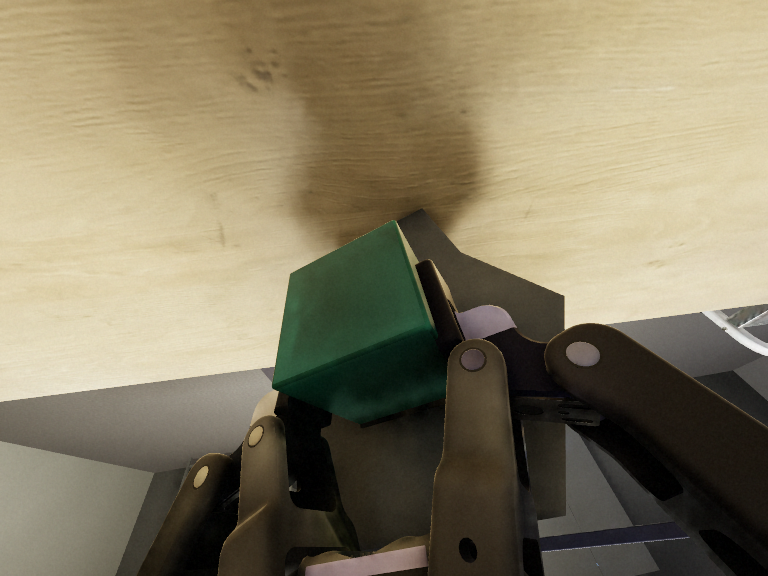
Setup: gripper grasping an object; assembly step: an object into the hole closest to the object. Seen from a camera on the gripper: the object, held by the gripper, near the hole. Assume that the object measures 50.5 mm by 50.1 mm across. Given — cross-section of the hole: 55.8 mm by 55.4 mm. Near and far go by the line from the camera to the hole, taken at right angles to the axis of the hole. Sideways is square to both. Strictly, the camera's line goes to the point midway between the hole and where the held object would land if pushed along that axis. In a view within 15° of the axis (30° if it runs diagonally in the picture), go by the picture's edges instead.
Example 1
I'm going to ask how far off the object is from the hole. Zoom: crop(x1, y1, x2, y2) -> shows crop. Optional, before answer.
crop(310, 270, 570, 530)
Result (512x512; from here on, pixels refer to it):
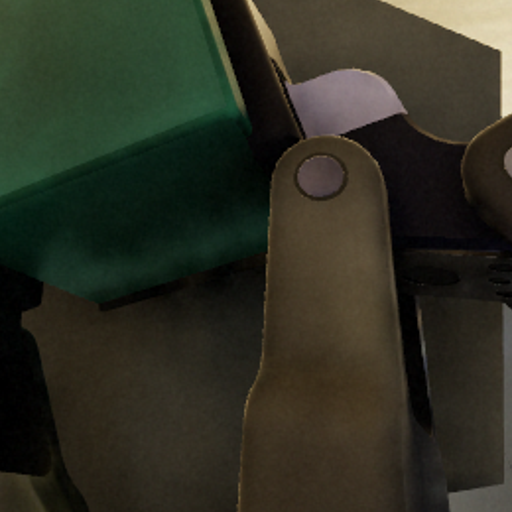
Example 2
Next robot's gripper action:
Move the object 4.3 mm further from the camera. Then guide it straight in.
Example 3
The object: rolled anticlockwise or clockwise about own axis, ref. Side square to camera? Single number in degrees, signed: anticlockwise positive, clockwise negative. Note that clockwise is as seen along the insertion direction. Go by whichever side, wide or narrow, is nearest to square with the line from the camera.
-29
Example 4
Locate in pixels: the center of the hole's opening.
(184, 166)
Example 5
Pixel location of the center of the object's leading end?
(179, 163)
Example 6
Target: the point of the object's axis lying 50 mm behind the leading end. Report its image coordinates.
(61, 45)
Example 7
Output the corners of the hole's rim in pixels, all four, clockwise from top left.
(85, 115), (255, 44), (332, 243), (99, 314)
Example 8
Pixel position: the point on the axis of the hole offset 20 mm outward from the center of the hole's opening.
(150, 132)
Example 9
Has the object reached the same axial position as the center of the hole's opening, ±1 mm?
No
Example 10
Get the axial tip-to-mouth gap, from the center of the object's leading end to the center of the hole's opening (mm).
9.2 mm
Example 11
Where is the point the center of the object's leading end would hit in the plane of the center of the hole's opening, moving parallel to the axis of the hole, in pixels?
(194, 177)
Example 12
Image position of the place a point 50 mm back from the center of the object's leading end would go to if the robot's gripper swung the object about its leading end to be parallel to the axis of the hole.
(61, 46)
